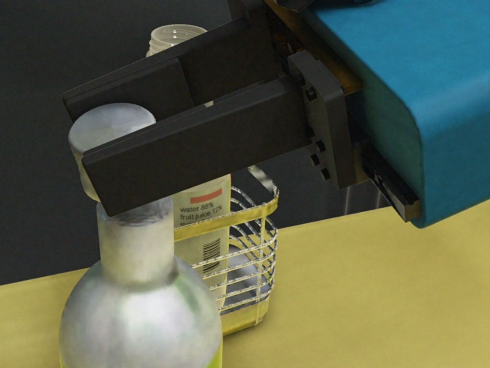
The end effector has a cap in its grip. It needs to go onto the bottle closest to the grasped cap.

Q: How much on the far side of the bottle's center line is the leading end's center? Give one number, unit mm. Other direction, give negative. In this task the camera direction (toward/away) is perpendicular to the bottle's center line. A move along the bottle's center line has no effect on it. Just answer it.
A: 1.2
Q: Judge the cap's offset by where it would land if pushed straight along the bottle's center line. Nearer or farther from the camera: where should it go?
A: nearer
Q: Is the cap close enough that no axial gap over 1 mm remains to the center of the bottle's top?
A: No
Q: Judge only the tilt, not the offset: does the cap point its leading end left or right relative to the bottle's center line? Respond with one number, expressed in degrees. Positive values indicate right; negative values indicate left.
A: 8
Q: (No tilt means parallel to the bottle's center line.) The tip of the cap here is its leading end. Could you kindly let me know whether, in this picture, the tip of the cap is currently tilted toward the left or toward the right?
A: The tip is tilted toward the right.
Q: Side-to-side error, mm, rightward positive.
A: -3.1 mm
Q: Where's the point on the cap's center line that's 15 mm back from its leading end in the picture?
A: [116, 144]
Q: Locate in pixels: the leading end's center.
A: [124, 178]
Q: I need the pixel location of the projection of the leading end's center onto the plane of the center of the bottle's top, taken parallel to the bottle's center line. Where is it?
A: [126, 204]
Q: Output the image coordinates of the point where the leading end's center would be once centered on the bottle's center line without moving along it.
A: [133, 179]
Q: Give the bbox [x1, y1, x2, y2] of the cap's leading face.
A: [83, 152, 165, 206]
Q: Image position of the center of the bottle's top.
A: [135, 205]
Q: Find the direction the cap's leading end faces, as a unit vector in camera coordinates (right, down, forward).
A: [0.08, 0.75, 0.65]
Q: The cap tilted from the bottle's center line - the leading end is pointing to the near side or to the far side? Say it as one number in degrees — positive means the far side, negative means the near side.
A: 8
